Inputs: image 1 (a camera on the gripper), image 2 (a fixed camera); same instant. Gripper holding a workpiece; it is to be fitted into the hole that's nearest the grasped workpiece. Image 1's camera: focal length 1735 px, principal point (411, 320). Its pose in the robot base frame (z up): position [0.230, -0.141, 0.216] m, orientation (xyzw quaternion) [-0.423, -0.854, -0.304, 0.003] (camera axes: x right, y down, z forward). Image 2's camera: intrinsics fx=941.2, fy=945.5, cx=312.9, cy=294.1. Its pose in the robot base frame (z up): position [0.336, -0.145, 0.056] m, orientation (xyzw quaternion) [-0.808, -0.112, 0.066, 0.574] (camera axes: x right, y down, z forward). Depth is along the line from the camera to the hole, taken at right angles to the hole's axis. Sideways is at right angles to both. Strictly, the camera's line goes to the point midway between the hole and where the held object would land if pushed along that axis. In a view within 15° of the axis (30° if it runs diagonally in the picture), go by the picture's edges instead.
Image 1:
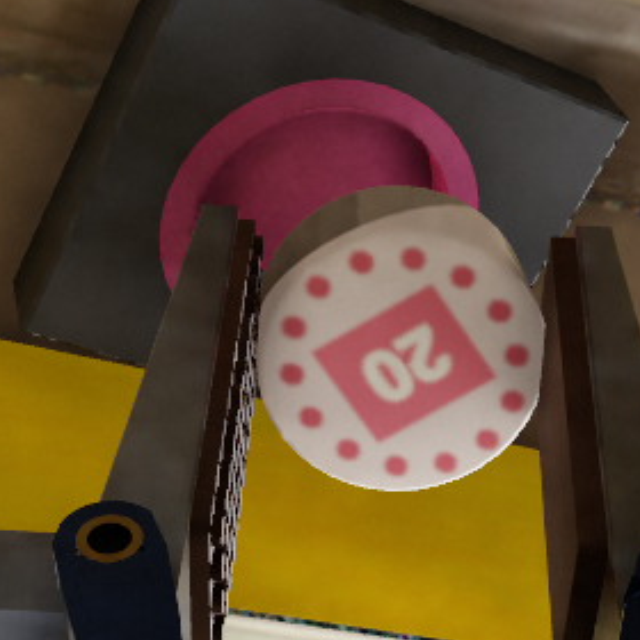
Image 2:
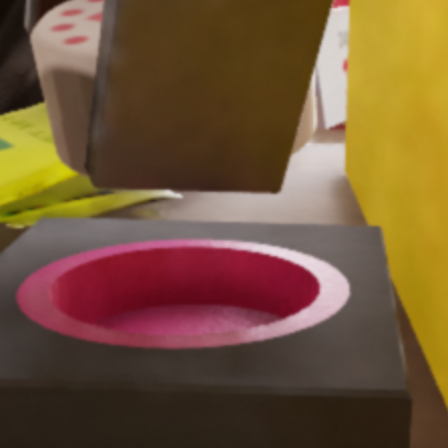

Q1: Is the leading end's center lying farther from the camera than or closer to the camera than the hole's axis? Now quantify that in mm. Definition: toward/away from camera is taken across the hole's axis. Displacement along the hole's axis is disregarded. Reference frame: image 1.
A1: Farther, 3.7 mm
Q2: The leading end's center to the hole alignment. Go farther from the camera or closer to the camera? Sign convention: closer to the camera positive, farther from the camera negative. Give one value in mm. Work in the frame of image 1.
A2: 3.7
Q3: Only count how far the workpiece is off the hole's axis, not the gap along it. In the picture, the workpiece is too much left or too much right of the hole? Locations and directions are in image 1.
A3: Too much right
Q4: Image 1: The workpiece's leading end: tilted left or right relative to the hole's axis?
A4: Right
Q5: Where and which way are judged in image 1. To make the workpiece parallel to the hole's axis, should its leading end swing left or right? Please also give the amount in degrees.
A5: Left, 6 degrees
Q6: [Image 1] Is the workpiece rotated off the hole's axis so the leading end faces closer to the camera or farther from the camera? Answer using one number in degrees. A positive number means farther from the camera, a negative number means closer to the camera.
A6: 13
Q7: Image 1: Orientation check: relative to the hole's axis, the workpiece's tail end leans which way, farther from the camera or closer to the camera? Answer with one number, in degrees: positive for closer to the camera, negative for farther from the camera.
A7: 13
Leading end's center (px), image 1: (393, 314)
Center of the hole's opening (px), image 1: (322, 229)
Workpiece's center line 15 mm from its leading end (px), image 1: (403, 362)
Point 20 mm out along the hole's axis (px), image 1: (357, 304)
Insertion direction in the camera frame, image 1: [-0.26, -0.52, 0.82]
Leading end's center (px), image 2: (187, 129)
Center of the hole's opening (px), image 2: (187, 284)
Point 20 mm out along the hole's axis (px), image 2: (183, 137)
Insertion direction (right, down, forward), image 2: [-0.02, 0.94, 0.33]
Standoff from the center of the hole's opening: 20.2 mm
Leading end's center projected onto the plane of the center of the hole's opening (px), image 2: (190, 273)
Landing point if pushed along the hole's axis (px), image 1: (356, 239)
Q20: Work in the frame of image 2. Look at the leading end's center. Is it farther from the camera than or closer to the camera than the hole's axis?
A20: Farther
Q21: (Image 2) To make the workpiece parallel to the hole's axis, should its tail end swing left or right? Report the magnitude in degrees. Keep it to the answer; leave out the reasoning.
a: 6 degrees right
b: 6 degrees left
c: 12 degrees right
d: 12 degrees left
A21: a
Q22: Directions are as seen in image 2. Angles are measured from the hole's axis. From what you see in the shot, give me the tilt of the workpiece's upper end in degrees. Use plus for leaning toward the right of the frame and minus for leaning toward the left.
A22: -6°
